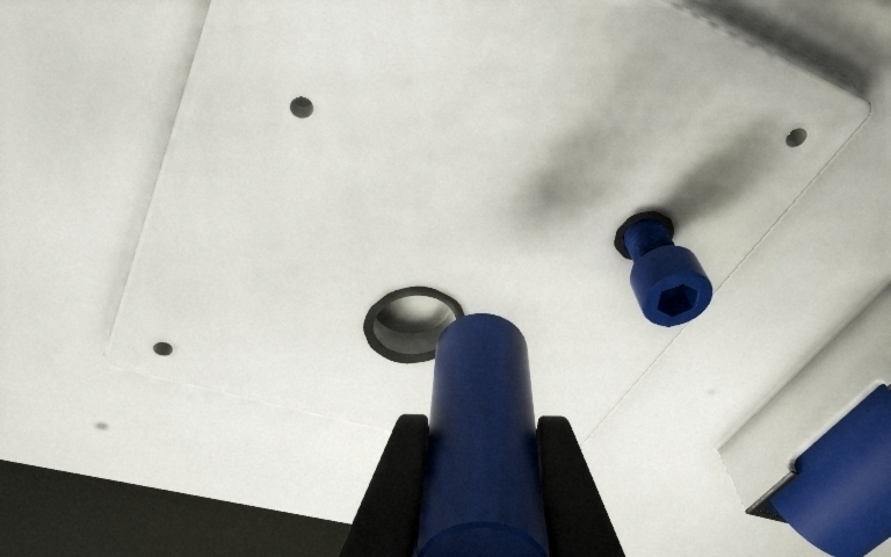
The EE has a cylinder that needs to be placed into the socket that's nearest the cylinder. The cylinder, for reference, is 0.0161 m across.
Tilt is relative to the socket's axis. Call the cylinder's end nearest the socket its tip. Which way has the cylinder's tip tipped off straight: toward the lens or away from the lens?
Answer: Away from the lens, by 13.1°.
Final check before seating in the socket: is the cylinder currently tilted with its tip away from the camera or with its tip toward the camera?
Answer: It is tilted with its tip 13.1° away from the camera.
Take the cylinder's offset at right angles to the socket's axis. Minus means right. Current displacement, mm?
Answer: -12 mm
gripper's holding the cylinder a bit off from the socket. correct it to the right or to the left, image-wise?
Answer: to the left
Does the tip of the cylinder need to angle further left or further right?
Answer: Further left
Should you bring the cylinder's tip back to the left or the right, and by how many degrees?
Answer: The left, 6.5°
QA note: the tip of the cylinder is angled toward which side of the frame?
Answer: Right
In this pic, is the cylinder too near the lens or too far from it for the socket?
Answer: Too near
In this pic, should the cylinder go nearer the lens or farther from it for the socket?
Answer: Farther
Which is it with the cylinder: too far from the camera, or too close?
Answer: Too close to the camera, 11 mm.
